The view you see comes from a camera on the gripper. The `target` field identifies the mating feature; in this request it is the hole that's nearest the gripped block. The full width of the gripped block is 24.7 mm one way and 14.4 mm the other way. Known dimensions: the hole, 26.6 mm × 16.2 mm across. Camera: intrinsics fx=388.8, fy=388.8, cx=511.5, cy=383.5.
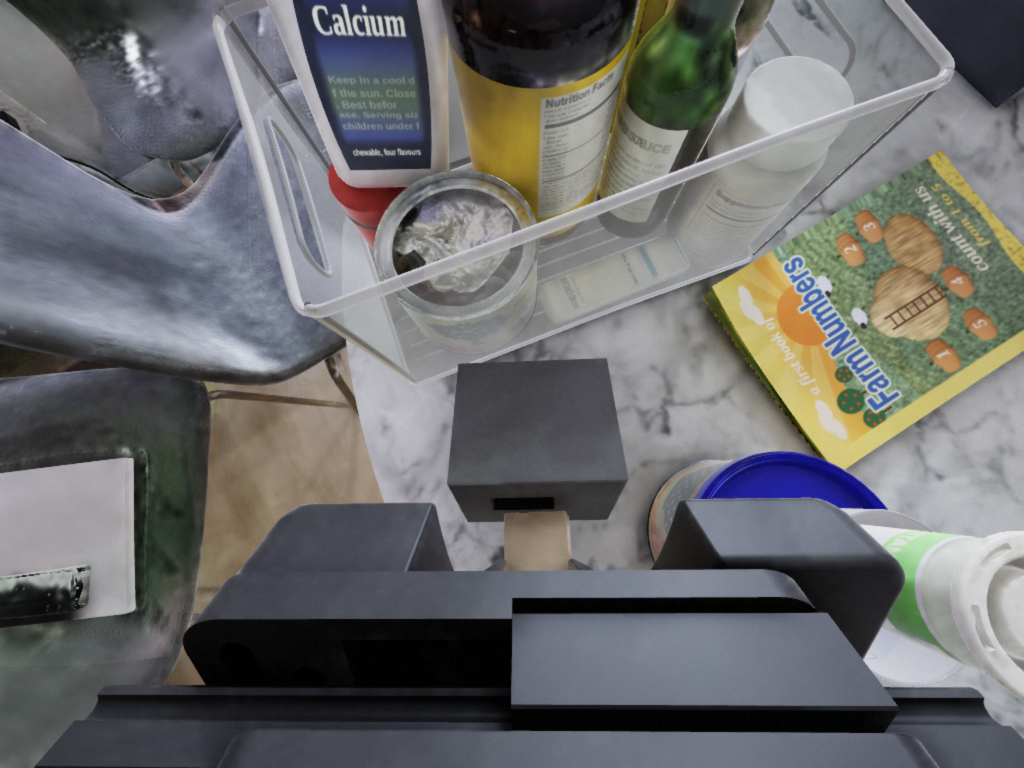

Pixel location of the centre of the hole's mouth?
(522, 503)
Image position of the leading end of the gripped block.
(537, 514)
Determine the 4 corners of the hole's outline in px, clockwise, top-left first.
(489, 498), (555, 496), (554, 509), (493, 510)
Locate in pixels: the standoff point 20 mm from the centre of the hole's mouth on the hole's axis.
(524, 555)
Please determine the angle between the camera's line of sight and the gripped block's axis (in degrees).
82°
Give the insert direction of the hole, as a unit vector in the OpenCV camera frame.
[0.00, -0.82, 0.57]
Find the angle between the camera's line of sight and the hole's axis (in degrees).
73°
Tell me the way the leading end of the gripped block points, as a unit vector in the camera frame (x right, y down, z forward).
[-0.01, -0.90, 0.44]
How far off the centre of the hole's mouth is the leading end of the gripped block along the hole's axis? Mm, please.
4 mm
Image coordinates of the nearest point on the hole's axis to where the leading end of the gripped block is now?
(523, 514)
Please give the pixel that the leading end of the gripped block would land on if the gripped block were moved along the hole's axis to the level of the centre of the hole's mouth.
(536, 504)
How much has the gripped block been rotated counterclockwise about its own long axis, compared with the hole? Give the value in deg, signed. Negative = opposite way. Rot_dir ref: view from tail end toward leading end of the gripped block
+9
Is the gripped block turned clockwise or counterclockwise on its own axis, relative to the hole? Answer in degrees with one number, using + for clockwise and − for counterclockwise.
-9
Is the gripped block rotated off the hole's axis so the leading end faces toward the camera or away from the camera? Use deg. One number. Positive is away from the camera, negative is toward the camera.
-8
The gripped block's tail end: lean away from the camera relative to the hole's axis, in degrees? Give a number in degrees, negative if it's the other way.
+8
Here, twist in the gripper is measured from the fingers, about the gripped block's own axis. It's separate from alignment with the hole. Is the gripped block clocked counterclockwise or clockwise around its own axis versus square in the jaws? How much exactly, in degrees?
counterclockwise, 10°
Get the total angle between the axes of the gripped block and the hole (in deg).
8°
